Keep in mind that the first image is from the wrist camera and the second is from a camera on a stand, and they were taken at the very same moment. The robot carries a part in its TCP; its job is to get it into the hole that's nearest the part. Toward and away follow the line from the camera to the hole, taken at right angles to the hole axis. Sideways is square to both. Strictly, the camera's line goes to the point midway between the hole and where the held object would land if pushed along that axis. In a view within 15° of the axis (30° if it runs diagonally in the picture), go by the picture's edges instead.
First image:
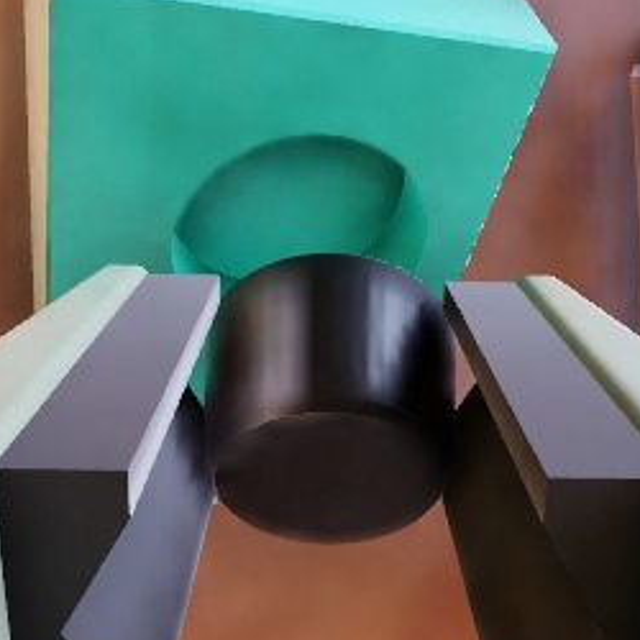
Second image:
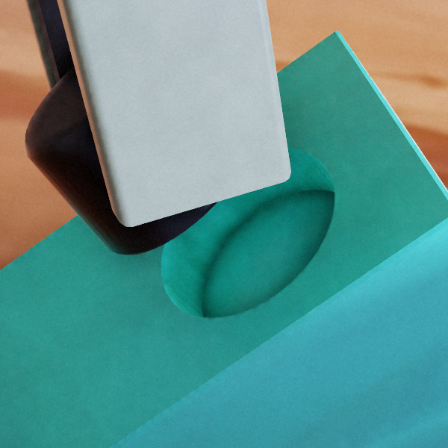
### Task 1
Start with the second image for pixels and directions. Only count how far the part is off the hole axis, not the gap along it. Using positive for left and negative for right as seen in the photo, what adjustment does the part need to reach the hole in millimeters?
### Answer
-2.0 mm
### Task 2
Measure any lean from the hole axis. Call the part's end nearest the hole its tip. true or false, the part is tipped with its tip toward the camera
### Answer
true
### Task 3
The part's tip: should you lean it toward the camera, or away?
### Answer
away
